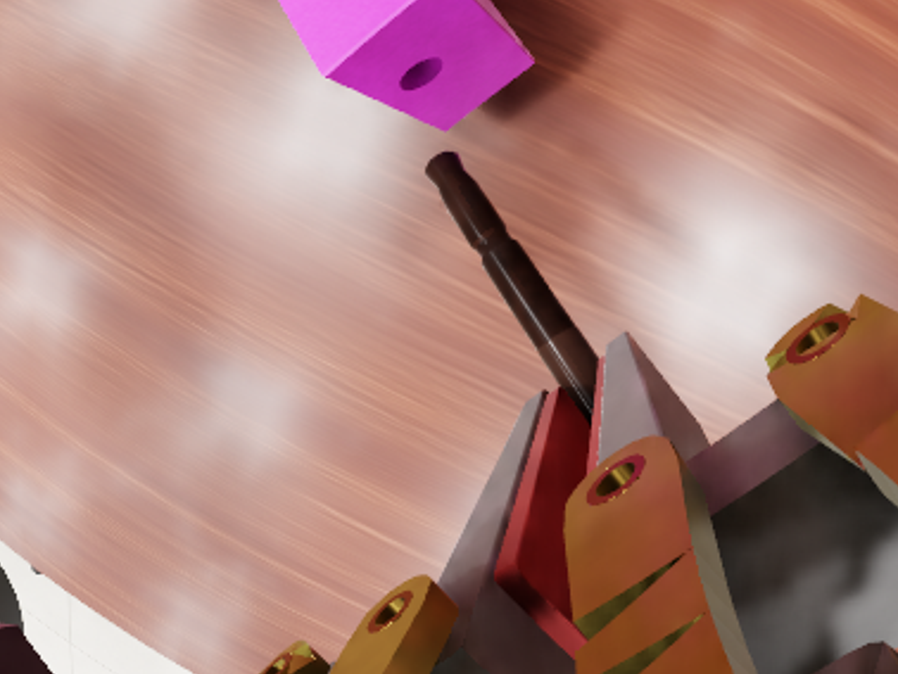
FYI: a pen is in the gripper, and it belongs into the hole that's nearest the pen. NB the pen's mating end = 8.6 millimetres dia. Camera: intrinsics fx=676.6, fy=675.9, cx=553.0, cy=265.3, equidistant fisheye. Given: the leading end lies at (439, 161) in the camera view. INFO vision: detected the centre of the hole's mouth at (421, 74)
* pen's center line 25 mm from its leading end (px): (502, 257)
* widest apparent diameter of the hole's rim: 50 px
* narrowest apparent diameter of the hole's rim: 23 px
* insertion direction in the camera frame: [-0.55, -0.82, 0.14]
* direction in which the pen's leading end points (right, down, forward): [-0.55, -0.79, 0.27]
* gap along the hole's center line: 16.6 mm
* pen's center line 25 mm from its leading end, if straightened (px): (504, 261)
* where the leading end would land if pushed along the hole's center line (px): (401, 101)
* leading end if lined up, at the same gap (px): (462, 135)
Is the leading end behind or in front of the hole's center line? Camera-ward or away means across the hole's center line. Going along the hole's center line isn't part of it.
behind
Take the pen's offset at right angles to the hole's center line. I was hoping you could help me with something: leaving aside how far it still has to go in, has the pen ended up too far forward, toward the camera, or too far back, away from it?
back
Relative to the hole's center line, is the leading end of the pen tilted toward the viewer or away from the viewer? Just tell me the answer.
away
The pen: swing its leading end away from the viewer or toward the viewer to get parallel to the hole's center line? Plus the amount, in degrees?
8° toward
